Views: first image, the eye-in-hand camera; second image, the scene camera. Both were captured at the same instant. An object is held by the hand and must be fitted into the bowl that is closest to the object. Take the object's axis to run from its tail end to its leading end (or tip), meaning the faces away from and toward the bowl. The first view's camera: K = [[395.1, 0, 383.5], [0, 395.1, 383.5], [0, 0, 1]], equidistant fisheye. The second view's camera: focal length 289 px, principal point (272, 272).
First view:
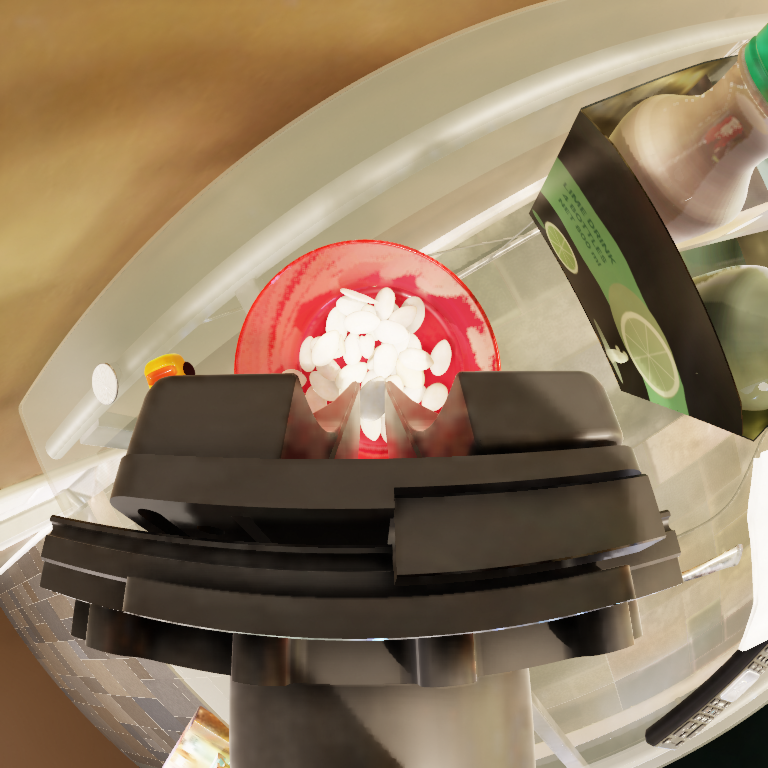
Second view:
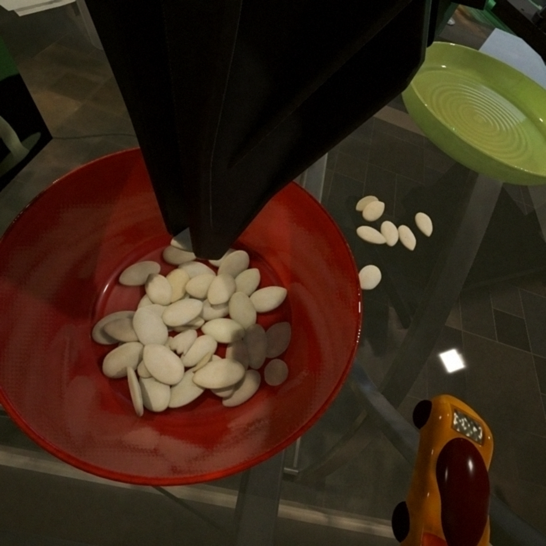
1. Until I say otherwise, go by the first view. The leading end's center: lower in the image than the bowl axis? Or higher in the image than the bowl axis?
Lower
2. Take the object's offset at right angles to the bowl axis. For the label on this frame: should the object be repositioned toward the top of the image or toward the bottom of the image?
Top
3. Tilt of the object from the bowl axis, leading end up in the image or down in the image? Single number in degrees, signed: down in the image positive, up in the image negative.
-2
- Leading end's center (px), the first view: (373, 398)
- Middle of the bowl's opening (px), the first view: (357, 380)
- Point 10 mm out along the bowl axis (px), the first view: (351, 383)
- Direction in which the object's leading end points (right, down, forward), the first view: [0.10, -0.16, 0.98]
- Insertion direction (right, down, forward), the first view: [0.16, -0.12, 0.98]
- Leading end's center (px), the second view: (200, 239)
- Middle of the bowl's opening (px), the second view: (199, 269)
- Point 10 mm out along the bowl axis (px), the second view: (199, 255)
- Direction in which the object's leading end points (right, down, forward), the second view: [-0.20, 0.51, 0.83]
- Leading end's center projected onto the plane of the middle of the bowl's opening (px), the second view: (200, 244)
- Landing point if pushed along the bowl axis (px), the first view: (375, 397)
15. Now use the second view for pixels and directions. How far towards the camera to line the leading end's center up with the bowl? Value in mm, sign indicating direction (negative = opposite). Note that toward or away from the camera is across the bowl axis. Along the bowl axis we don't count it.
10.2
